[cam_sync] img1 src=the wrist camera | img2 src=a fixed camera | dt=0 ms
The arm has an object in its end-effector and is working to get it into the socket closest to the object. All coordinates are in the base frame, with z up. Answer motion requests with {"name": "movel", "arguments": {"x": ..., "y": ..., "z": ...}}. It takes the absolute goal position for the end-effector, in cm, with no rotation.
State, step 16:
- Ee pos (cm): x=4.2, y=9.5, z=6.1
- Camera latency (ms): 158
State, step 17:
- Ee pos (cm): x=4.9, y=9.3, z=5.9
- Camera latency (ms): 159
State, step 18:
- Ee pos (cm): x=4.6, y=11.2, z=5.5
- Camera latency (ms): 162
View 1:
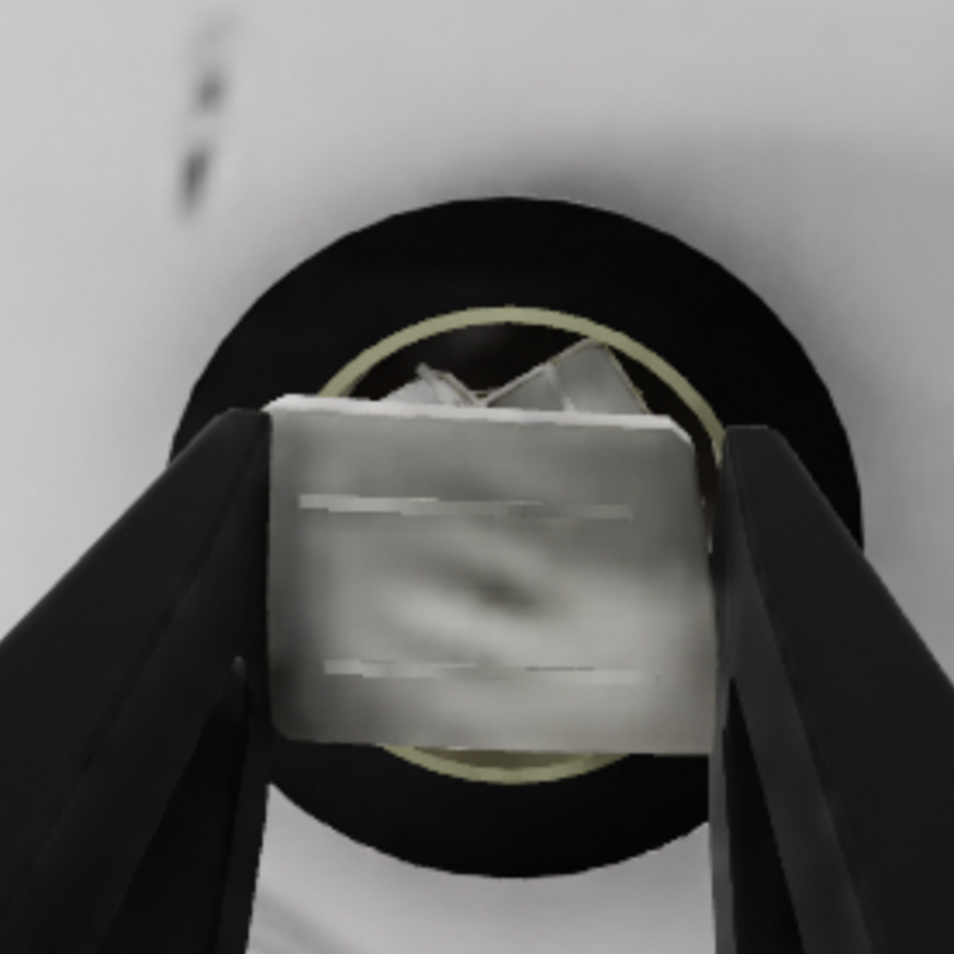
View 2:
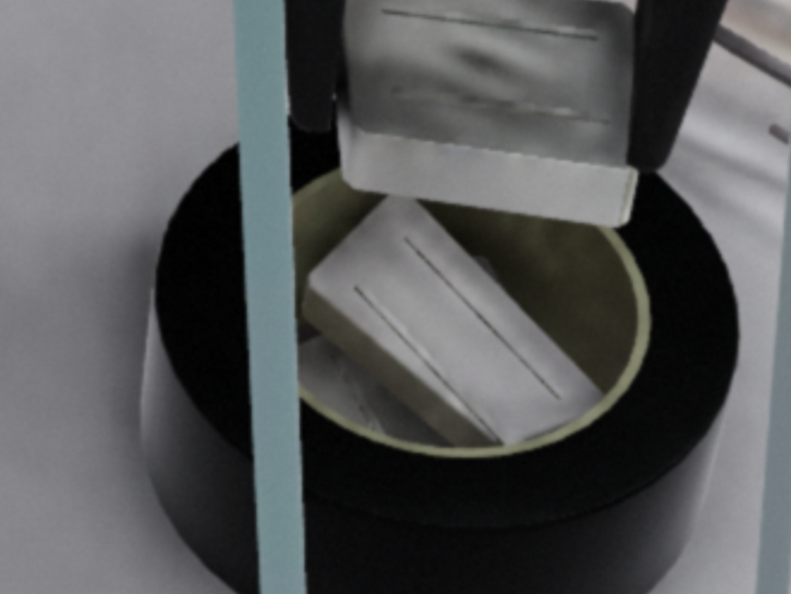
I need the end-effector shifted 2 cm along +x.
{"name": "movel", "arguments": {"x": 6.6, "y": 11.2, "z": 5.5}}
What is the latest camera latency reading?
162 ms
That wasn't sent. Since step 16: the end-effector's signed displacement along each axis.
x=0.4, y=1.7, z=-0.6
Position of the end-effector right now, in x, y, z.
x=4.6, y=11.2, z=5.5
